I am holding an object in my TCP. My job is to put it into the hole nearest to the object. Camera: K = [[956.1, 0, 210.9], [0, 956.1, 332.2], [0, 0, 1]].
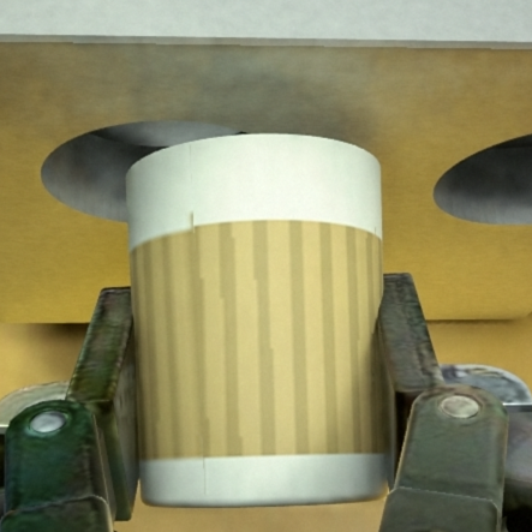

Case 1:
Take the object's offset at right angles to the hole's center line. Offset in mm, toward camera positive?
9 mm
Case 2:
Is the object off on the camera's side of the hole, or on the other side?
the camera's side
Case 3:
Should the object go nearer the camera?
No
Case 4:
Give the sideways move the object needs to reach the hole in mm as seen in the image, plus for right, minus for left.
-15 mm
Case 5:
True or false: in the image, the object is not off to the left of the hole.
True
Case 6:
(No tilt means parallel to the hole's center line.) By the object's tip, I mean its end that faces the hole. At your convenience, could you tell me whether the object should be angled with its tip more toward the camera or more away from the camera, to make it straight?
Away
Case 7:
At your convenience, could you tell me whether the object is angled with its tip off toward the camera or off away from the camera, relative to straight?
Toward
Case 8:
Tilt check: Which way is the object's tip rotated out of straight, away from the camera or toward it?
The tip is rotated 7° toward the camera.
